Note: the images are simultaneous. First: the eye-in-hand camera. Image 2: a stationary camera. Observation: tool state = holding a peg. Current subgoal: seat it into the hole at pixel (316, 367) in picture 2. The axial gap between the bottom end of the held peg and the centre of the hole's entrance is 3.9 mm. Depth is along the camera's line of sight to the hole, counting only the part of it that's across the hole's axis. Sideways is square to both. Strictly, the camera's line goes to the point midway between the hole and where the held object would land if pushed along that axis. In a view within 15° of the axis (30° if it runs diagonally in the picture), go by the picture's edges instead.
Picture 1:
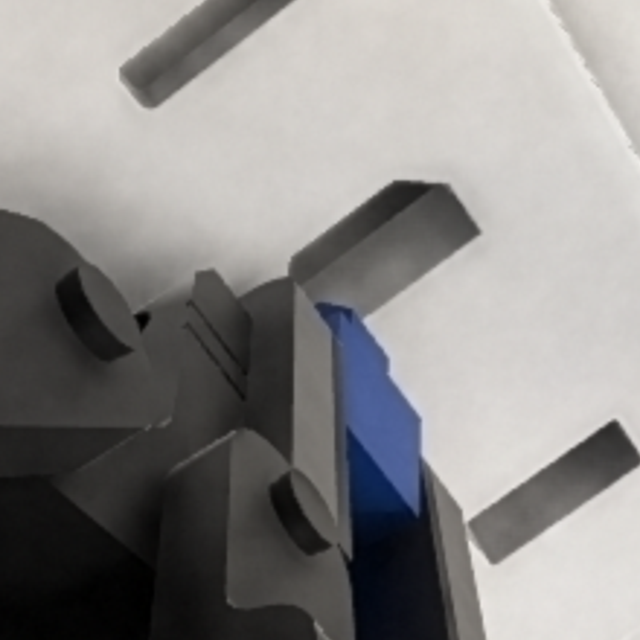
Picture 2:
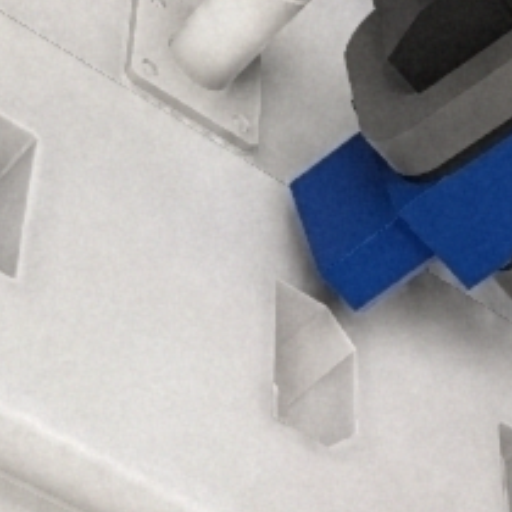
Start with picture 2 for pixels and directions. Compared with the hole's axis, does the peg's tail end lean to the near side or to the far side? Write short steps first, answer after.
If it were straight, the peg would be seen about 58° from end-on
It's seen about 78° from end-on
Its tail end leans 78 - 58 = 20° to the far side, so its leading end points to the near side
So: Far side
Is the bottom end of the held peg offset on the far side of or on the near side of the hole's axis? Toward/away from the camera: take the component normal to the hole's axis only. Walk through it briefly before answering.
Picture 2: leading end at [327, 252], hole at [316, 367]
Picture 1: leading end at [289, 369], hole at [371, 257]
Let g be the gap along the axis, d the offset away from picture 2's camera, and s the offset downward in picture 2
s ≈ -7.9 mm
In picture 2 it looks 8.1 mm out along the axis: 0.83 g + 0.56 d + 0.01 s = 8.1
In picture 1 it looks -11.7 mm across the axis (right is positive): -0.88 d + 0.48 s = -11.7
Solving: g = 3.8 mm, d = 9.0 mm
So: Far side
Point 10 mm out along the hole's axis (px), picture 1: [406, 312]
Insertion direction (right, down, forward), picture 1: [-0.27, -0.59, 0.76]
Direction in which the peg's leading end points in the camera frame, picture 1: [0.08, -0.55, 0.83]
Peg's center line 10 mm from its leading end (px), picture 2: [408, 193]
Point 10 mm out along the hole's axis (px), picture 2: [384, 310]
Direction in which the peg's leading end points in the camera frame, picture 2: [-0.77, 0.56, 0.32]
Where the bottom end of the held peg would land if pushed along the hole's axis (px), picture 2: [302, 274]
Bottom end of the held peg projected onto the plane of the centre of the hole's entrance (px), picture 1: [277, 347]
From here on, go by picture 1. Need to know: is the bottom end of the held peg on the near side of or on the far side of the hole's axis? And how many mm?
Far side, 3.4 mm
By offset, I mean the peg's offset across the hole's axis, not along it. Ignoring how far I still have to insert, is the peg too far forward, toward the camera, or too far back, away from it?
It's too far back.
